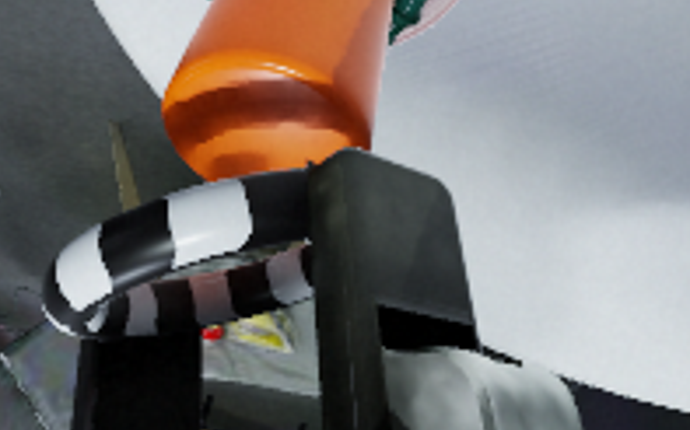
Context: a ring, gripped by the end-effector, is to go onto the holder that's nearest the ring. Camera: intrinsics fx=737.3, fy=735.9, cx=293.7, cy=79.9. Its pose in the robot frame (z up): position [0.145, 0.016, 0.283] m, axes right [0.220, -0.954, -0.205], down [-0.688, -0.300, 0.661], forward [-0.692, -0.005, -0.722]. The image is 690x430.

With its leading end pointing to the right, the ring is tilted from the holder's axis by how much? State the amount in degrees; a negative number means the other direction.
-30
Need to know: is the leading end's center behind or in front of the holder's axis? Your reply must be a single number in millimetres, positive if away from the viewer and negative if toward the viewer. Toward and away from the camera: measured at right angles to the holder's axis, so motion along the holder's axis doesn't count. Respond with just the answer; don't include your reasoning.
-0.1
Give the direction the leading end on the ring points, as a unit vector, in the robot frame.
[0.25, 0.49, -0.84]
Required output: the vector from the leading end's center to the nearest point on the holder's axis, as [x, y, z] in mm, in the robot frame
[-0.1, -0.2, 0.0]
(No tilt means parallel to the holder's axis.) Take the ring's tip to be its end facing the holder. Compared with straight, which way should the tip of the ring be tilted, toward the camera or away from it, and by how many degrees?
Away from the camera, 16°
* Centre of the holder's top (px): (260, 142)
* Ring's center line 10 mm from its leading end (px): (243, 290)
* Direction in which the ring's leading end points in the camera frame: [-0.24, -0.87, 0.43]
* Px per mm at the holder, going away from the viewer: 3.5
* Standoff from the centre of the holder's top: 20.4 mm
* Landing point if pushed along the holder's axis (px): (260, 142)
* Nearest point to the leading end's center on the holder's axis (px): (231, 230)
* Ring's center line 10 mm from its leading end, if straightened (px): (213, 281)
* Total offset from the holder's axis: 0.2 mm
